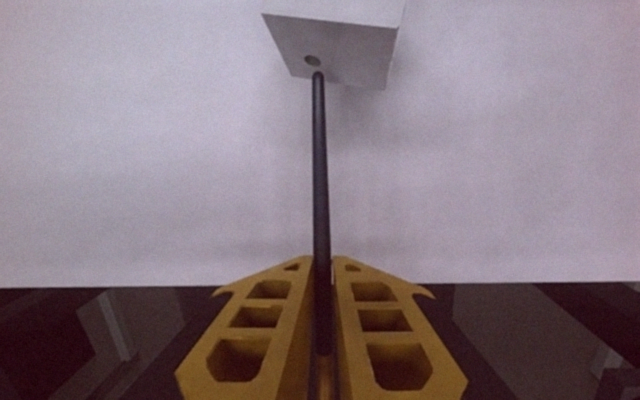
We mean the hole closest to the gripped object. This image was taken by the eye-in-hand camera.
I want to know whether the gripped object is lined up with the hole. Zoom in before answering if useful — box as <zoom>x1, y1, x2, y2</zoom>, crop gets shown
<zoom>250, 40, 380, 170</zoom>
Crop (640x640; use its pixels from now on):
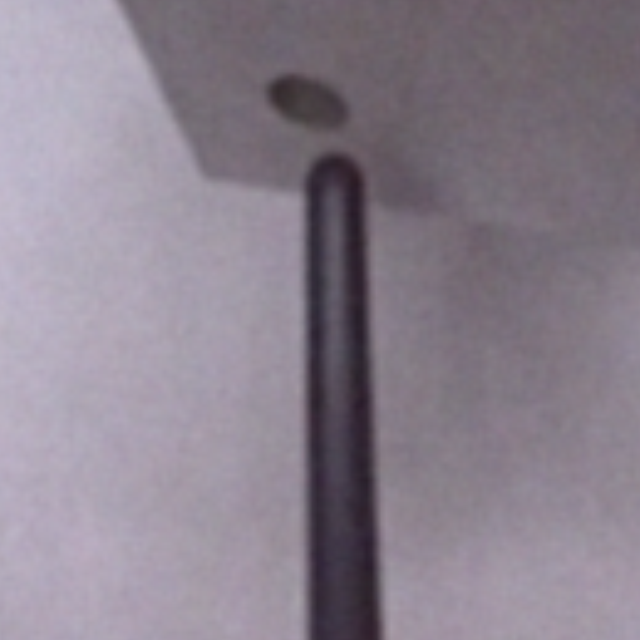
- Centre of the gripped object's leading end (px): (333, 156)
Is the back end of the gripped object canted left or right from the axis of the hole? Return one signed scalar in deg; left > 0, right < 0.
-16.4
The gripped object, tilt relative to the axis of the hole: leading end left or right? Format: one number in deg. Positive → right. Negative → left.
-16.4
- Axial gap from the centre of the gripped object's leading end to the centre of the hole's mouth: 3.2 mm
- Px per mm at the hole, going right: 13.9
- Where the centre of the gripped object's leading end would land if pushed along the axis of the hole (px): (344, 114)
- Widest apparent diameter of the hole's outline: 87 px
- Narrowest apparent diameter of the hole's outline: 49 px
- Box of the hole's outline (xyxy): [266, 75, 349, 130]
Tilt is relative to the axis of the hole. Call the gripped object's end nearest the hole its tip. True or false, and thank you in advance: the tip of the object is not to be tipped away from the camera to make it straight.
False
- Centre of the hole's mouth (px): (308, 103)
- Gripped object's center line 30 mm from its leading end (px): (344, 570)
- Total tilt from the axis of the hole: 17.2 degrees
